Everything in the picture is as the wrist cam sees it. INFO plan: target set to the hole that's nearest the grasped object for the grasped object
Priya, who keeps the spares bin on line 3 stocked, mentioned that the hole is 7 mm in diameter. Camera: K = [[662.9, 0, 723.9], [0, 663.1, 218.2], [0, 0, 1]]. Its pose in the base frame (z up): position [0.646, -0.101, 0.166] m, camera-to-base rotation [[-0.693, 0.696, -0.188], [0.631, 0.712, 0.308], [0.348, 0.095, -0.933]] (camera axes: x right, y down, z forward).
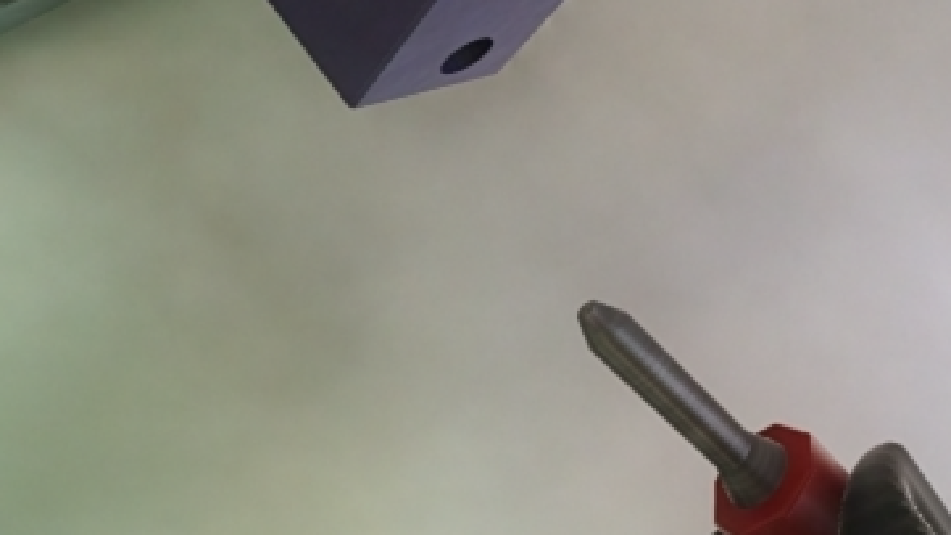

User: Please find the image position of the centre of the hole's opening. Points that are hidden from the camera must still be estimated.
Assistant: x=467, y=56
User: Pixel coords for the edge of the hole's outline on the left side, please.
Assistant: x=441, y=72
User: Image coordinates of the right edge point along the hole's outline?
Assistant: x=493, y=40
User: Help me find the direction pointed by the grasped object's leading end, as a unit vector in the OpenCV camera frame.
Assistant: [-0.61, -0.71, -0.37]
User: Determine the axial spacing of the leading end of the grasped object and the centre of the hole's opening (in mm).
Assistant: 32 mm
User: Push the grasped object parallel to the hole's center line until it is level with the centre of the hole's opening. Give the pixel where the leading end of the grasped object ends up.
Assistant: x=410, y=75
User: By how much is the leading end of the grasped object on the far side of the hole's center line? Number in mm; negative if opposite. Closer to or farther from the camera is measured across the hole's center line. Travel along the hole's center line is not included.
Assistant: -4
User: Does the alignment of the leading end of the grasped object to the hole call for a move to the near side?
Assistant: no
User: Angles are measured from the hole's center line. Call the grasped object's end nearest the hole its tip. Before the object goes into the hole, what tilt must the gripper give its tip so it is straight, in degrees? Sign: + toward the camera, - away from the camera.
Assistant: -16°
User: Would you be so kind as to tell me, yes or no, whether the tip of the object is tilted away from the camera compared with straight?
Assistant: No
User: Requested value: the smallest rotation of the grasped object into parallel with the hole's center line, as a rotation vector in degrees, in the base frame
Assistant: [16, -1, -8]
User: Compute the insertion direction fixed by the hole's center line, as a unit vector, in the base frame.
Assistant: [-0.15, -0.97, -0.21]
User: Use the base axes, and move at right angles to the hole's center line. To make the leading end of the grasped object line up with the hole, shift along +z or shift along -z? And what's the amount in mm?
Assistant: -z, 4 mm
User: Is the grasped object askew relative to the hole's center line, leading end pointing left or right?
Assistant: left
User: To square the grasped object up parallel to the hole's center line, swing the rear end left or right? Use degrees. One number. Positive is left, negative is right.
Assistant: 8
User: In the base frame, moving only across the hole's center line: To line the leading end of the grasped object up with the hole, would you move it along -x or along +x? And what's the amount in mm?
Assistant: -x, 6 mm
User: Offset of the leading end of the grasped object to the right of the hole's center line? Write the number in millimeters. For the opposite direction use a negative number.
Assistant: -6
